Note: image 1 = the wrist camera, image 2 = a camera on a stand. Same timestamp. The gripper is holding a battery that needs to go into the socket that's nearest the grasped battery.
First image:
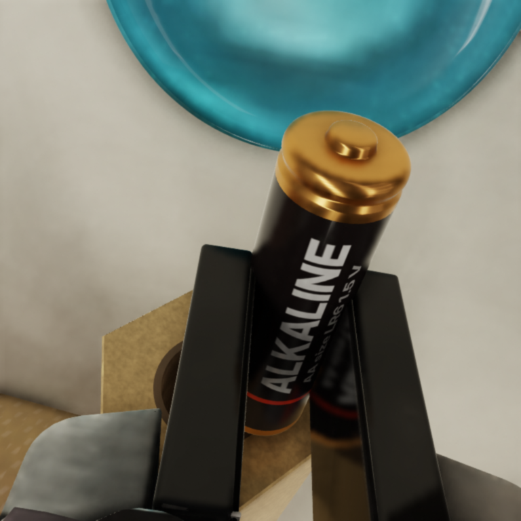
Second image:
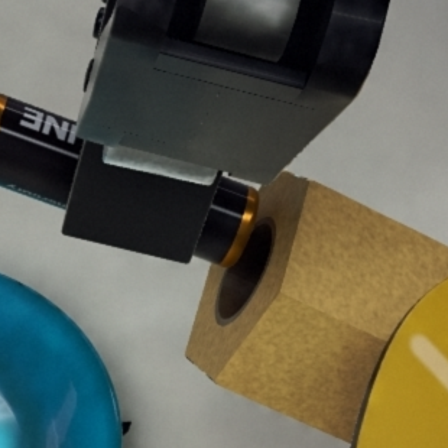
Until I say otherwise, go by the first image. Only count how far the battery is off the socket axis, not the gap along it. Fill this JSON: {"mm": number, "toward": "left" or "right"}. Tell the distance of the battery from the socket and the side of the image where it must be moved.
{"mm": 7, "toward": "left"}
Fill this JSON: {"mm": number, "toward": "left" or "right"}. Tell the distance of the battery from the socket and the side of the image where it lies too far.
{"mm": 7, "toward": "right"}
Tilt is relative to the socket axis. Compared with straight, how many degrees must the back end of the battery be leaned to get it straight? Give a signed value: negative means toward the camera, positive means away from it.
-8°
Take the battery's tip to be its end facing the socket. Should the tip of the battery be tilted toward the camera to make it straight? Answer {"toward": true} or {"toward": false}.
{"toward": false}
